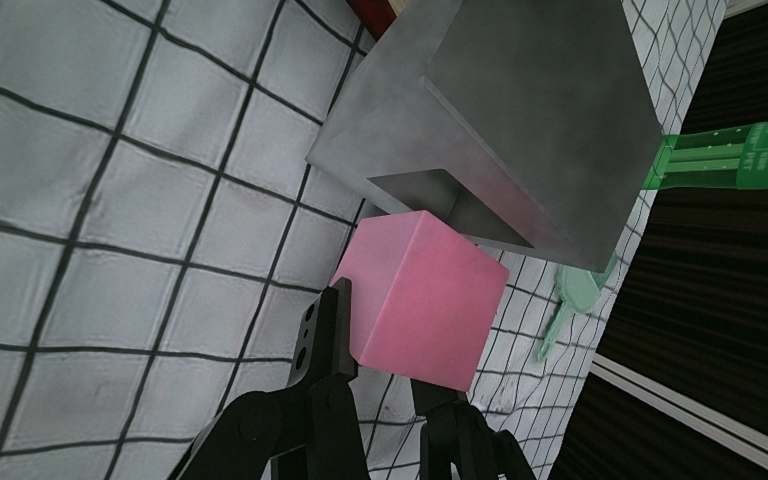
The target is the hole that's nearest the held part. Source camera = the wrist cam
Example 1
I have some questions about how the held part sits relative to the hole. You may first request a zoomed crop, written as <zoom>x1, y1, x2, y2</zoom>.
<zoom>350, 70, 660, 380</zoom>
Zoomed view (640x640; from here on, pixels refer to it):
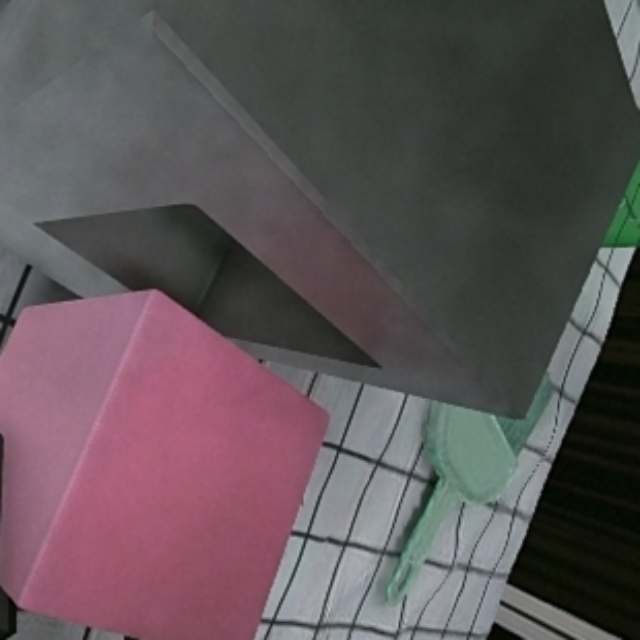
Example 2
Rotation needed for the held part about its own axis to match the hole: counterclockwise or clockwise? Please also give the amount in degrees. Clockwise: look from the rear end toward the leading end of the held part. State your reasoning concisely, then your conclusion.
Across its leading end, its midline runs from (75, 296) to (235, 400)
Matched to the hole, that would run from (78, 296) to (232, 399)
So it's rolled about 2° counterclockwise
Answer: Clockwise, 2 deg
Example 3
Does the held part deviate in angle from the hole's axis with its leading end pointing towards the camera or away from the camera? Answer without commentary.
Away
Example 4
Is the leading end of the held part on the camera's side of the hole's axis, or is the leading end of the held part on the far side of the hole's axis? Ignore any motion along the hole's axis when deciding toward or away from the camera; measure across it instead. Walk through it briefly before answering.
Leading end at (164, 353), hole at (190, 289)
Gap along the axis ≈ 12.3 mm
Pushed straight in, it lands at (188, 304)
Its miss has a component of 14.3 px away from the camera
Scale that way ≈ 1.24 px/mm
Offset = 14.3 / 1.24 = 11.5 mm
Answer: Far side
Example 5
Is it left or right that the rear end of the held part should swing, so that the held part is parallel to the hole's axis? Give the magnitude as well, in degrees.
Left, 4 deg
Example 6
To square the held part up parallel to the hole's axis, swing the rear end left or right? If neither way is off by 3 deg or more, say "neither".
Left
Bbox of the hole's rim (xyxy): [31, 202, 385, 369]
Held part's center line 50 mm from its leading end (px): (73, 578)
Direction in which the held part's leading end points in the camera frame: [0.40, -0.89, 0.20]
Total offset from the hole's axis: 11.6 mm
